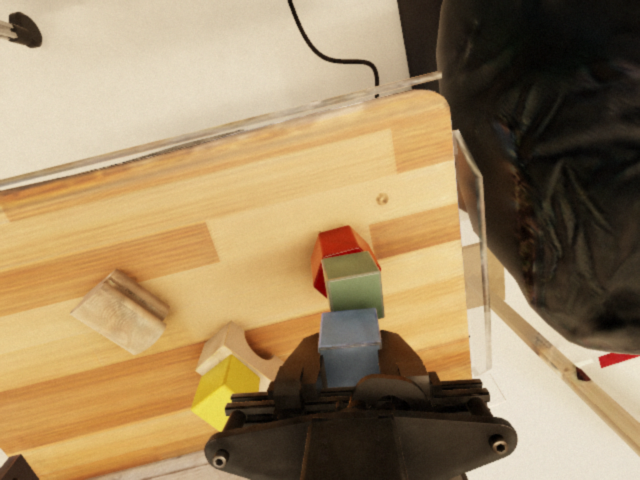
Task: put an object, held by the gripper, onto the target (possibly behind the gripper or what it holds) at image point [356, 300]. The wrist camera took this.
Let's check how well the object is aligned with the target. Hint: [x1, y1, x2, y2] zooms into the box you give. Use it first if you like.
[250, 230, 410, 390]
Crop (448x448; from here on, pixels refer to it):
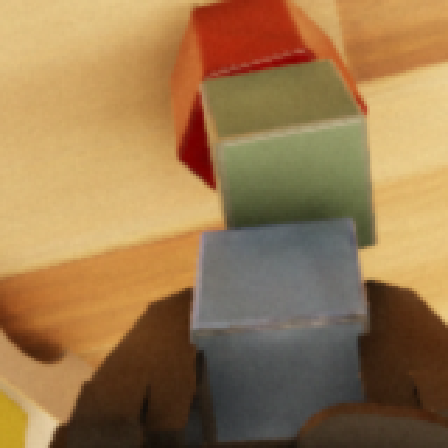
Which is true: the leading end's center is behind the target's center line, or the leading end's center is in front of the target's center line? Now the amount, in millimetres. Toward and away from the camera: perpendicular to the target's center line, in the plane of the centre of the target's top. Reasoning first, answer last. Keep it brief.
Leading end at [281, 285], target at [298, 197]
Gap along the axis ≈ 2.8 mm
Pushed straight on, it lands at [279, 277]
Its miss has a component of 70.0 px away from the viewer
Scale that way ≈ 4.37 px/mm
Offset = 70.0 / 4.37 = 16.0 mm
So: Behind, 16.0 mm
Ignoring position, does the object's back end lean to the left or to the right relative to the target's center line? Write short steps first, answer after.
Leading end at [281, 285]
20 mm back along its center line: [291, 355]
If it were straight, that would be at [302, 354]
The difference has a component of 10.7 px to the left
At about 5.73 px/mm, that's 10.7 / 5.73 = 1.9 mm
Its back end leans asin(1.9 / 20) = 5° that way, so its leading end points to the right
So: Left
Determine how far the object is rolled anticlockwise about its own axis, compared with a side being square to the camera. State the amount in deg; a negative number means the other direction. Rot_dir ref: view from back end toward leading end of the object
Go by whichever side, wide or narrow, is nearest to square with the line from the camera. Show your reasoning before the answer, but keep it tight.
Across its leading end, its midline runs from [207, 292] to [356, 278]
Square to the camera, that would run from [207, 294] to [356, 276]
So it's rolled about 2° clockwise
So: -2
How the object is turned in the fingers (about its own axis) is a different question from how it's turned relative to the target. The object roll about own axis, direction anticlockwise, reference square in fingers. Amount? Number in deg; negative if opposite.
-1
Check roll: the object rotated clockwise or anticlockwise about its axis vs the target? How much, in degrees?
Clockwise, 1°
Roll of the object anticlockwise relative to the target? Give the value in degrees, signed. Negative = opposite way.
-1
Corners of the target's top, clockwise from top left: [213, 140], [368, 115], [377, 250], [231, 274]
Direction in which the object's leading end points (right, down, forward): [0.00, -0.36, 0.93]
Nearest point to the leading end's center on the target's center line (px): [301, 204]
